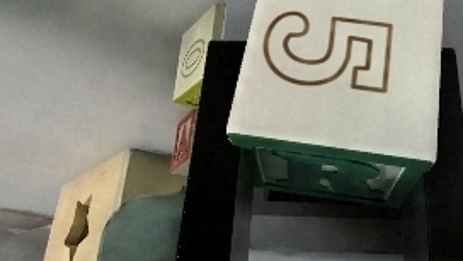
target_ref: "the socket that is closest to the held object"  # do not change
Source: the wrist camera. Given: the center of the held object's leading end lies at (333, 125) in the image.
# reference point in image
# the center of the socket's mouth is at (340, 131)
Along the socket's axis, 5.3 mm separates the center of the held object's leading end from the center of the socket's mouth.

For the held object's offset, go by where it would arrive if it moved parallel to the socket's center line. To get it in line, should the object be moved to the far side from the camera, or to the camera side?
To the far side from the camera, 1.1 mm.

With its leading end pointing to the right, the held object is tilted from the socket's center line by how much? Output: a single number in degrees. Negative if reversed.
1

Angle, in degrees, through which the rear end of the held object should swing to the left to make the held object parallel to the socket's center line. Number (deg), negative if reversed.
-1

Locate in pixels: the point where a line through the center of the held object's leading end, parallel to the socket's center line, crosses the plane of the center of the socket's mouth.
(331, 134)

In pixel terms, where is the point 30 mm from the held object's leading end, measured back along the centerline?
(342, 55)

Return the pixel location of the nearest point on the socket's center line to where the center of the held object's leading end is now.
(342, 122)

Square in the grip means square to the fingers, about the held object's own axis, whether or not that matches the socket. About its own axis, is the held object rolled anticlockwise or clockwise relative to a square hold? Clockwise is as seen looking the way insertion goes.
clockwise

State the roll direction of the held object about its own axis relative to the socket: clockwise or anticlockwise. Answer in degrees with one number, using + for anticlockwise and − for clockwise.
-7

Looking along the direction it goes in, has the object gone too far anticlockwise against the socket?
No

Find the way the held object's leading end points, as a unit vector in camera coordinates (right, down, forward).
[-0.03, 0.44, 0.90]
